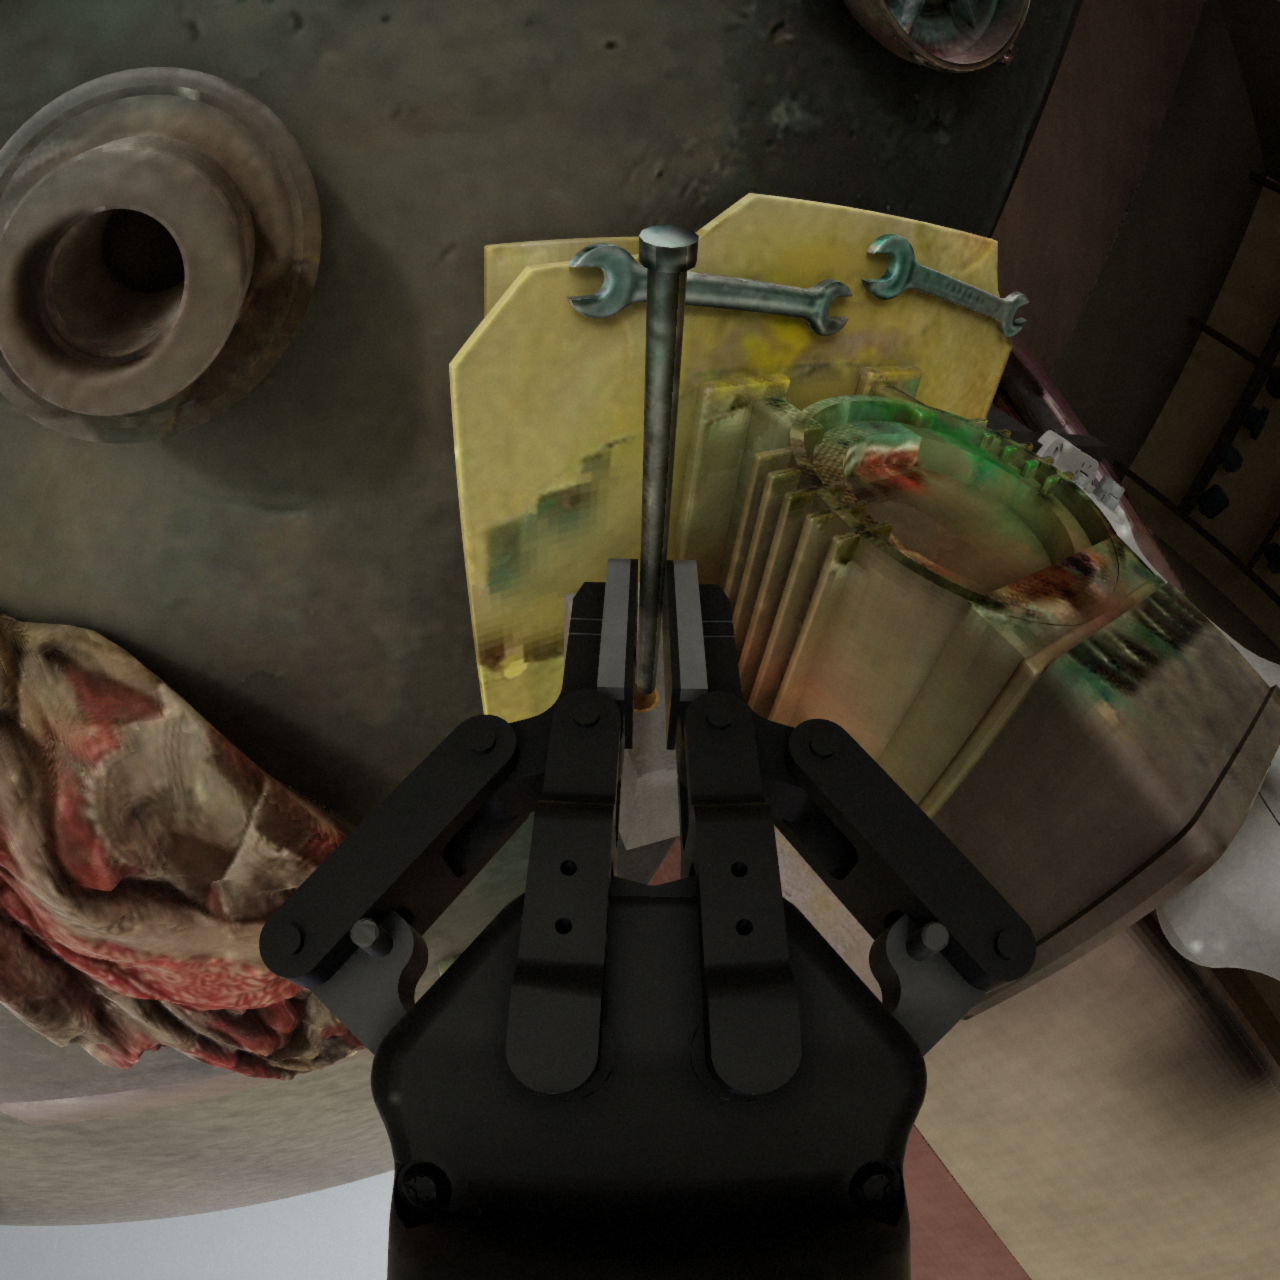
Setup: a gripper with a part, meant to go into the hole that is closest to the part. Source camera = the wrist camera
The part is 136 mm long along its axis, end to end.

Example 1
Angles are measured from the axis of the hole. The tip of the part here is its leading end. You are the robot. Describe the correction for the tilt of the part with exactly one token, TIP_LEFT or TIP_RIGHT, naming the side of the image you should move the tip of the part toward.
TIP_LEFT
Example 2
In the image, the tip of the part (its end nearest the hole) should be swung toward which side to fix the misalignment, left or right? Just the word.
left
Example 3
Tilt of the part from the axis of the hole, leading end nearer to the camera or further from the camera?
Further
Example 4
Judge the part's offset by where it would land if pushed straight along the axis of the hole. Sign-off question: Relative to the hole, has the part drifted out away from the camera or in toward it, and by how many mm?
Out away from the camera, 1.8 mm
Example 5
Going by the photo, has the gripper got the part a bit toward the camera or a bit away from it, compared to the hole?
A bit away from the camera, 1.8 mm.
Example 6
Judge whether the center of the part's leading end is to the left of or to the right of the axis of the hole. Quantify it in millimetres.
1.8 mm right
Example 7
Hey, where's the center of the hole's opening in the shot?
(638,696)
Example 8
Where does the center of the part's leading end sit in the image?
(646,685)
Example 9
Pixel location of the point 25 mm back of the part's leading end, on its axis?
(648,643)
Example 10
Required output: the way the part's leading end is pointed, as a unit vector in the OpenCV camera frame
[-0.02, 0.51, 0.86]
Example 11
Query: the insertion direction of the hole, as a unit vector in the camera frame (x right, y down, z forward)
[-0.09, 0.70, 0.71]
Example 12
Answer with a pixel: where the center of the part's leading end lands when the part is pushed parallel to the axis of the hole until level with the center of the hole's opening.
(645,692)
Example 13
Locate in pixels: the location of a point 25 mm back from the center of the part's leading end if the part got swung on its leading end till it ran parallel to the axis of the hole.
(654,626)
